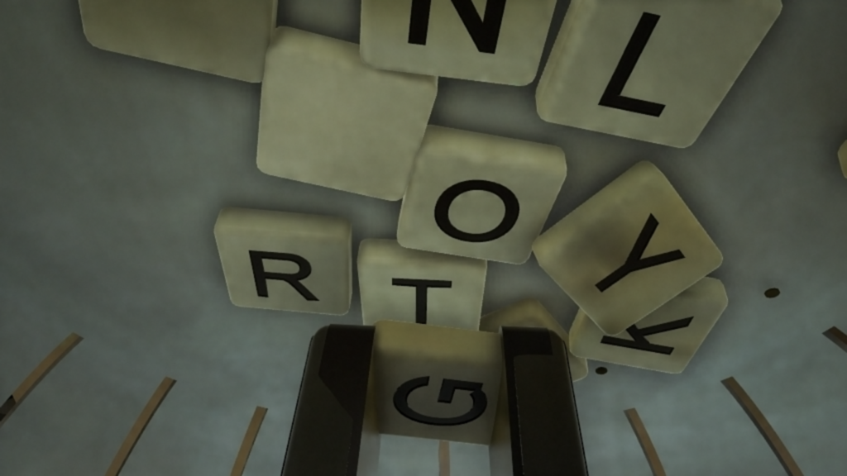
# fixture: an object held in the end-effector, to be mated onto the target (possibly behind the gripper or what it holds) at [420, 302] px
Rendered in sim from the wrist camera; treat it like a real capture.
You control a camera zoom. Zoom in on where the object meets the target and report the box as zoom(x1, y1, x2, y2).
zoom(290, 140, 620, 470)
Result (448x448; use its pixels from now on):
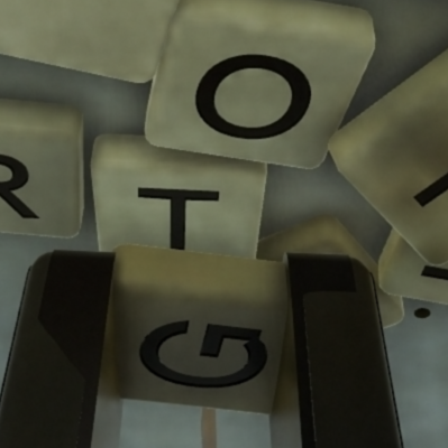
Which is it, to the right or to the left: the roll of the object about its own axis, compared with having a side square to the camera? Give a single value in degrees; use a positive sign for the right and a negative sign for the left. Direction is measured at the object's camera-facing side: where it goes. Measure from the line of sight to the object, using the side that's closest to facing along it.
7.9
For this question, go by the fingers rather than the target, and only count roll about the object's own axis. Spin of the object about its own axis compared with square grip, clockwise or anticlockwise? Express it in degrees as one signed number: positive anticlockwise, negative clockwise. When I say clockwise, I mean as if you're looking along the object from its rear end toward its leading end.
-7.1
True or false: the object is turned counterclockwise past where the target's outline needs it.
False
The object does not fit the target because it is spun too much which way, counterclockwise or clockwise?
clockwise
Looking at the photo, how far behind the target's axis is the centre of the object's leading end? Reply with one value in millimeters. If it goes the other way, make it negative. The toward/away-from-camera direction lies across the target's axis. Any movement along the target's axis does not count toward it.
-6.1
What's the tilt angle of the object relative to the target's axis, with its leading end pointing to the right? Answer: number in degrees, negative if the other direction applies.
-0.4
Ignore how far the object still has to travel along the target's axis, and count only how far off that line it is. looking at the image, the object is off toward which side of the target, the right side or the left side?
the right side
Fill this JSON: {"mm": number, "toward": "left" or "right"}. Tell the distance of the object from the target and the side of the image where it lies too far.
{"mm": 3.1, "toward": "right"}
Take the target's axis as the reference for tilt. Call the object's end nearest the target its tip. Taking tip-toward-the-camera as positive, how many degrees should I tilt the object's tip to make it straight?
5.3 degrees
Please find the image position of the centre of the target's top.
(177, 221)
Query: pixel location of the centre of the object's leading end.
(202, 314)
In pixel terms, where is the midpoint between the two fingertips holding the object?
(201, 320)
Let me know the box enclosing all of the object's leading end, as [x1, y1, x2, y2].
[96, 237, 323, 378]
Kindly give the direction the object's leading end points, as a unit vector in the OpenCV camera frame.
[0.04, -0.67, 0.74]
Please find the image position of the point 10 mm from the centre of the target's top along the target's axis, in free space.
(172, 297)
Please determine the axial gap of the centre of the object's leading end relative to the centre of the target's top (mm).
15.3 mm
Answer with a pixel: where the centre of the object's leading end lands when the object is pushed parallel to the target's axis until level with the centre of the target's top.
(207, 188)
